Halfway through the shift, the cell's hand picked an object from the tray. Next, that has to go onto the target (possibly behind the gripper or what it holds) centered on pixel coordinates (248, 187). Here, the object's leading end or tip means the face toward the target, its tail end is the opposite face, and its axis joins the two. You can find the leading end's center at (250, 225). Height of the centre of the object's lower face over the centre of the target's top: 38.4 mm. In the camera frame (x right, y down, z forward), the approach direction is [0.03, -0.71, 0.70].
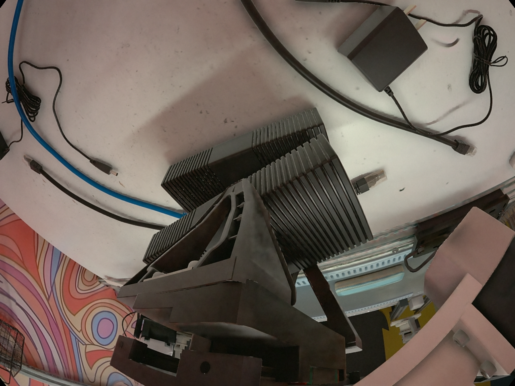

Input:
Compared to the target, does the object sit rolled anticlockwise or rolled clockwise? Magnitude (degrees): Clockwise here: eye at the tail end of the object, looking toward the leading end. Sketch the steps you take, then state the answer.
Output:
Across its leading end, its midline runs from (183, 257) to (345, 177)
Matched to the target, that would run from (173, 249) to (350, 191)
So it's rolled about 10° anticlockwise
Final answer: anticlockwise, 10°
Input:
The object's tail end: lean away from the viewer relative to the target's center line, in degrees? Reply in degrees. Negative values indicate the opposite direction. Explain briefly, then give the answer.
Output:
If it were straight, the object would be seen about 54° from end-on
It's seen about 45° from end-on
Its tail end leans 54 - 45 = 9° toward the viewer, so its leading end points away from the viewer
Final answer: -9
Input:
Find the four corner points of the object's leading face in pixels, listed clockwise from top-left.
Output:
(153, 234), (321, 131), (360, 211), (210, 276)
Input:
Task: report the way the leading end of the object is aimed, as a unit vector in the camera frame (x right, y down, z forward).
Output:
[0.01, -0.59, 0.81]
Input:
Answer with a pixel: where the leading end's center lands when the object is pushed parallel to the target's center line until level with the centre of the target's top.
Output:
(252, 186)
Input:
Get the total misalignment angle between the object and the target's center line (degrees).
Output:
10°
